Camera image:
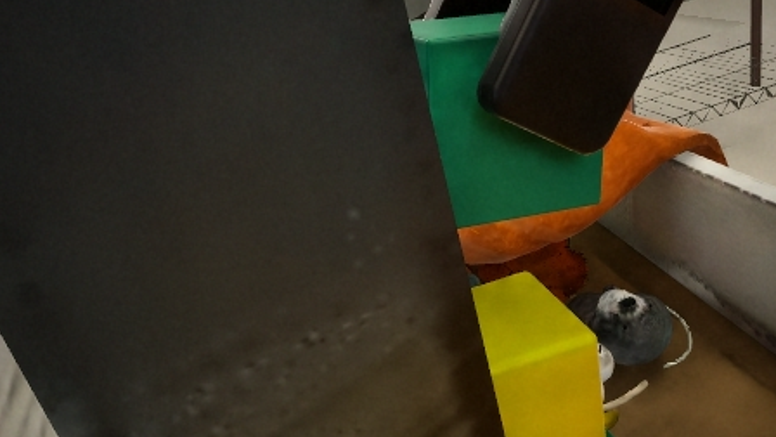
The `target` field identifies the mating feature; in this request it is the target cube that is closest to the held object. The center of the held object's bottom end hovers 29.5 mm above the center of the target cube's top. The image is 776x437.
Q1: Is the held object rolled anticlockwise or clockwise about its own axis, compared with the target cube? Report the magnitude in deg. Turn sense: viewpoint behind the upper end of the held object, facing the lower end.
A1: 2° anticlockwise
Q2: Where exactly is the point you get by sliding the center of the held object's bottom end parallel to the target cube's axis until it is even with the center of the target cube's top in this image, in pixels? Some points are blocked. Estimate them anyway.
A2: (504, 327)
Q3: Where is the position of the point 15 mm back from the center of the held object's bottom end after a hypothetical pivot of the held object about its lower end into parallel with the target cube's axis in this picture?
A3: (469, 113)
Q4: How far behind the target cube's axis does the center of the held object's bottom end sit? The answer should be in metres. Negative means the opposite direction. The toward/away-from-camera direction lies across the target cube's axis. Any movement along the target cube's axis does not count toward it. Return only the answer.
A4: -0.0035
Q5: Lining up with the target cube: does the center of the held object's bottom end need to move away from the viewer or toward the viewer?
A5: away
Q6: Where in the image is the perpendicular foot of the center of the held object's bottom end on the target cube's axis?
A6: (470, 186)
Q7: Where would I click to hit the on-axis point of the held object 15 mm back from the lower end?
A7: (481, 109)
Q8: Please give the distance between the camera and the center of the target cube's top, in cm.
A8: 14.2 cm
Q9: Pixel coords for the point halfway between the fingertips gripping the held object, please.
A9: (495, 115)
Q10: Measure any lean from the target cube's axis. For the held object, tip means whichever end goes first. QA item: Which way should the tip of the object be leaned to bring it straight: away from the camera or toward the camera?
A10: The tip should be leaned 5° away from the camera.
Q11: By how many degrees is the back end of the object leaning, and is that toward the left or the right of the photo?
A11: 8°, toward the right.
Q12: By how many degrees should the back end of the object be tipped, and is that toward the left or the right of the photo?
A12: 8°, toward the left.
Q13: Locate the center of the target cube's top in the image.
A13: (492, 318)
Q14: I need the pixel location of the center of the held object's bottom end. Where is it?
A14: (482, 192)
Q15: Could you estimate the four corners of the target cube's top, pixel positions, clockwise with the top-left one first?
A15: (403, 307), (526, 265), (597, 332), (450, 384)
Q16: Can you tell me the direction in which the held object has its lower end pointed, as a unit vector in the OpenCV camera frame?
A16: [0.07, 0.93, 0.36]
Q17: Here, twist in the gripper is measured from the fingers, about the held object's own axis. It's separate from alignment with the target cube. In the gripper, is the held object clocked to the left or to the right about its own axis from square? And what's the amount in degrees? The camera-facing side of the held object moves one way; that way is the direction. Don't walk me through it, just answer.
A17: 0°
